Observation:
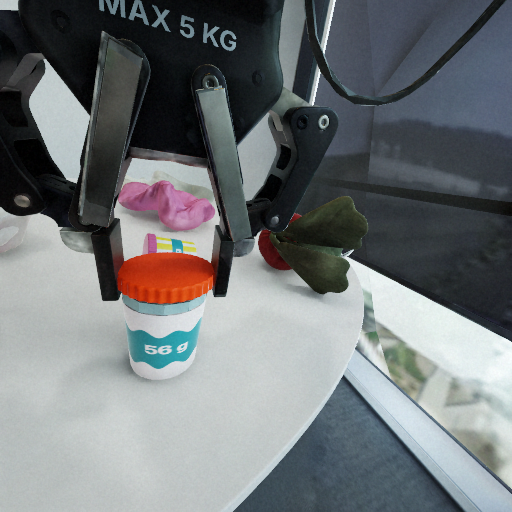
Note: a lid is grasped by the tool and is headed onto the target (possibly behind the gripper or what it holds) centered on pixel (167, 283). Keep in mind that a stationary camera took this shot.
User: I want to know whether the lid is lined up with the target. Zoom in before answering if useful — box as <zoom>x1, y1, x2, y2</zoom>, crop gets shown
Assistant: <zoom>90, 210, 250, 370</zoom>
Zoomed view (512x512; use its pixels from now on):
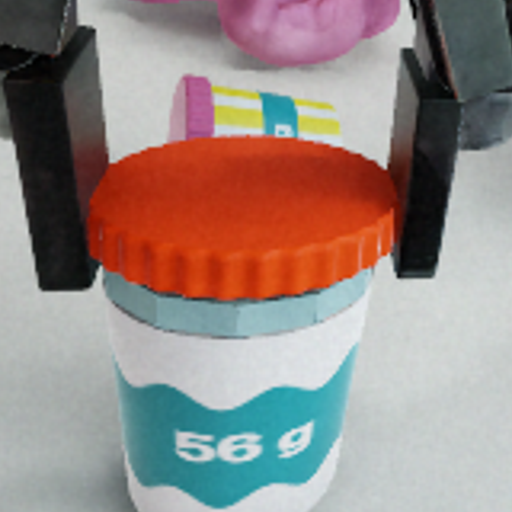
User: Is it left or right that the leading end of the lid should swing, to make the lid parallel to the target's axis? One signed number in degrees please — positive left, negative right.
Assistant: 1.4
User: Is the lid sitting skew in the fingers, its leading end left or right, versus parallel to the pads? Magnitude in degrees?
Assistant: Right, 0.3 degrees
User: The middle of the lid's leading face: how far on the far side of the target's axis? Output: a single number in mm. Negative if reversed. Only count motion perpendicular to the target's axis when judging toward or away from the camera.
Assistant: 0.6
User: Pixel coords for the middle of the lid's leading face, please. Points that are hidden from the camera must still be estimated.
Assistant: (252, 224)
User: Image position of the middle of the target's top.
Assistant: (247, 234)
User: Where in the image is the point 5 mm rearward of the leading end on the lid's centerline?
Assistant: (253, 198)
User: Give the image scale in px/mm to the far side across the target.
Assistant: 2.6
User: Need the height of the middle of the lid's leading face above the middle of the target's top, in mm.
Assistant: 1.7 mm
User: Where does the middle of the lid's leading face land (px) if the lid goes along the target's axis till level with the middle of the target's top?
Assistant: (252, 232)
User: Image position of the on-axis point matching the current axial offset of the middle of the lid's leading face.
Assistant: (247, 225)
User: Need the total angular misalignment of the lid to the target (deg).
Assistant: 1.6 degrees
